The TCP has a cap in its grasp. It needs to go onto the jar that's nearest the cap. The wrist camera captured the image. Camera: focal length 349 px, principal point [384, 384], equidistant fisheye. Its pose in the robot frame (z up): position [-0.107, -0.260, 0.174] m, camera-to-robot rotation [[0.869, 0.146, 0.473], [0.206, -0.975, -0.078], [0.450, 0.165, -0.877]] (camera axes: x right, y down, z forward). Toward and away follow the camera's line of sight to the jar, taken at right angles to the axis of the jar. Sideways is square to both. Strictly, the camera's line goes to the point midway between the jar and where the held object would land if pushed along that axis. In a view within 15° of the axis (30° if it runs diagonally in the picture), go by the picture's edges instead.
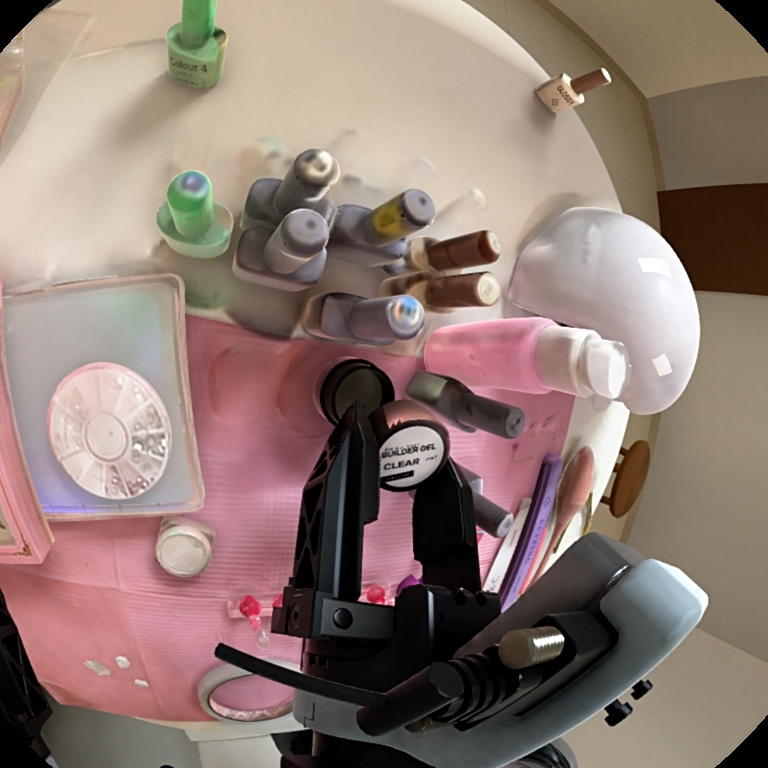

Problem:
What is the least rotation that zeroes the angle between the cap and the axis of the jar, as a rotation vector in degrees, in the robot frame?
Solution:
[-15, 5, 0]
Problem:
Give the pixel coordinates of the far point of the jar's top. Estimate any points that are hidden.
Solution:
[390, 415]
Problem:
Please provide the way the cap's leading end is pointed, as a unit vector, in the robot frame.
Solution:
[0.09, 0.26, -0.96]
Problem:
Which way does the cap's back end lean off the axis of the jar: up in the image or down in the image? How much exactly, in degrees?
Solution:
16° down
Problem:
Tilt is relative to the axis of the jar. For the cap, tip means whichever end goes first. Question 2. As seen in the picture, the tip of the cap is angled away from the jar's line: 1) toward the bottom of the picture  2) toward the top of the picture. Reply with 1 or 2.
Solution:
2
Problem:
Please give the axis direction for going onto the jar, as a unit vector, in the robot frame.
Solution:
[0.00, 0.00, -1.00]
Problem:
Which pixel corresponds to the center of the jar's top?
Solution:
[364, 400]
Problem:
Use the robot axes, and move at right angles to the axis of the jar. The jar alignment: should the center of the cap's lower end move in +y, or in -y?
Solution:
+y
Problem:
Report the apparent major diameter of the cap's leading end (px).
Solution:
86
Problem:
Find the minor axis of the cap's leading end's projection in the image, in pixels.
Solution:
68
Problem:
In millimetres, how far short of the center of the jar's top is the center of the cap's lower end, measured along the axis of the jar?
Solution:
22.8 mm
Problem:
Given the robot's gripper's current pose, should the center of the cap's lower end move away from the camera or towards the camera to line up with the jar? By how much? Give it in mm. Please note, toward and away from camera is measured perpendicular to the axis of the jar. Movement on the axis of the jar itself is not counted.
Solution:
11.0 mm towards
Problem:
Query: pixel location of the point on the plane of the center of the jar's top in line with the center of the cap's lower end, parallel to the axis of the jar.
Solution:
[374, 423]
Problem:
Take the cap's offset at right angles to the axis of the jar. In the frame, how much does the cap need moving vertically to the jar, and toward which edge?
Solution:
7.5 mm, toward the top edge
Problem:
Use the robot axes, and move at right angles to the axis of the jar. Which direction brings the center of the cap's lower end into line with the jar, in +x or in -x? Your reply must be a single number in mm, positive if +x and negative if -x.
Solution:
-7.7
